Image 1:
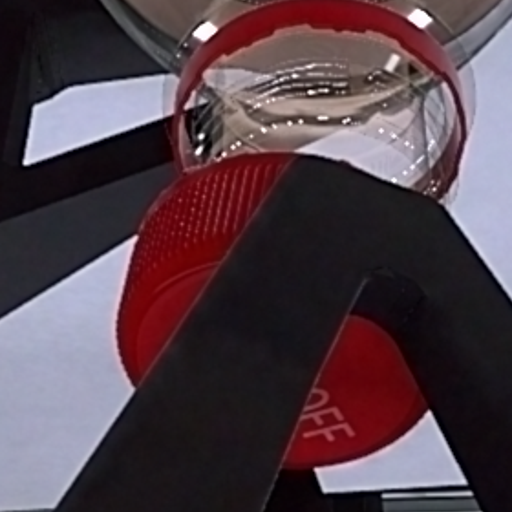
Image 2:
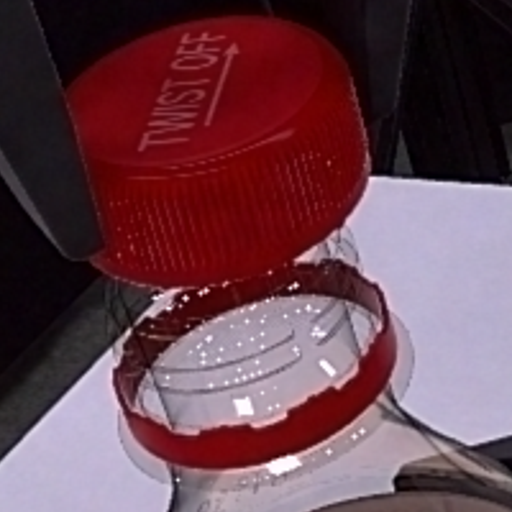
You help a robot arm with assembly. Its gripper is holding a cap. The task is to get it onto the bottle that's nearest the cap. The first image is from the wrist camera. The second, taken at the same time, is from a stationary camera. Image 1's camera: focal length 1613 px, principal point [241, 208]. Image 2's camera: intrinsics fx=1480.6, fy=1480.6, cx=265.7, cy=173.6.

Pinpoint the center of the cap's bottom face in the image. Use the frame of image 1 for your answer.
[292, 272]
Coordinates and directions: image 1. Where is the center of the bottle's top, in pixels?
[321, 217]
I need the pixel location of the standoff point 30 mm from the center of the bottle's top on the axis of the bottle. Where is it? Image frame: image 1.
[328, 461]
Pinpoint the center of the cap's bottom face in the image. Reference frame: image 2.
[222, 194]
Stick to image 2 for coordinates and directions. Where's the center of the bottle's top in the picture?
[217, 252]
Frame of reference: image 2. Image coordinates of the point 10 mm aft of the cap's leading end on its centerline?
[198, 110]
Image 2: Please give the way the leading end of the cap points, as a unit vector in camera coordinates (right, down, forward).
[0.21, 0.80, 0.56]
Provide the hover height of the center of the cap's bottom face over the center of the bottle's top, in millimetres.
7 mm
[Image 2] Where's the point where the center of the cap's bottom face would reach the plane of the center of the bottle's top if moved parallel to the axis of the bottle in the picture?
[242, 252]
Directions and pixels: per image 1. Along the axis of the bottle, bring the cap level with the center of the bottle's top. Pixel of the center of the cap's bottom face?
[291, 222]
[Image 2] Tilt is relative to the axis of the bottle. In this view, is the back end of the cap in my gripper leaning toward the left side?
No
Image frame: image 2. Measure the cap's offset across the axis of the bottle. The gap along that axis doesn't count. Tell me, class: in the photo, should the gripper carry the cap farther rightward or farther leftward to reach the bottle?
It should carry it farther leftward.
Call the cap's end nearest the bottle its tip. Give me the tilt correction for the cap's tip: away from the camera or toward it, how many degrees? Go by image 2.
Toward the camera, 7°
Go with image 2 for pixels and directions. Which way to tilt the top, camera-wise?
Away from the camera.
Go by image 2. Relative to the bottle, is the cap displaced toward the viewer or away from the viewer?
Toward the viewer
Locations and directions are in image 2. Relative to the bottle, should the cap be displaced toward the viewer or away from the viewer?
Away from the viewer
